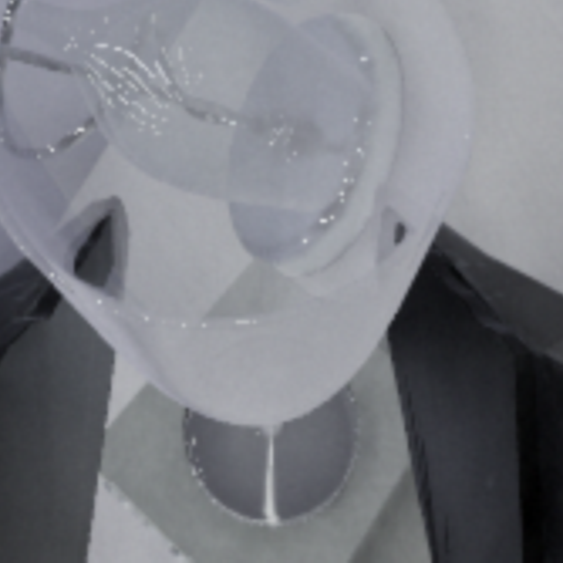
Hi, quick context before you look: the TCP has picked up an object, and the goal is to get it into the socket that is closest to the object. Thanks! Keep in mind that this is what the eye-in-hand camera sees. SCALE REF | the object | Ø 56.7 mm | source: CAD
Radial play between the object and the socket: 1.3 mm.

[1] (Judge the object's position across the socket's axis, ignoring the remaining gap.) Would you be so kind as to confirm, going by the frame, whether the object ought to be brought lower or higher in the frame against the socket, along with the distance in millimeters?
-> Higher, 3.7 mm
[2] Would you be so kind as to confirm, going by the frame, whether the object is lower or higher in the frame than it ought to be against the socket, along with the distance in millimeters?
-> Lower, 3.7 mm
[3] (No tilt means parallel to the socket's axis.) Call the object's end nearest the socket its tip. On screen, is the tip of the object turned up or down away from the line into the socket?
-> up
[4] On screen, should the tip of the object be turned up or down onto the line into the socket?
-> down
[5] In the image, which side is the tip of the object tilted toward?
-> Right
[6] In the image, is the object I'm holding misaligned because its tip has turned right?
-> Yes
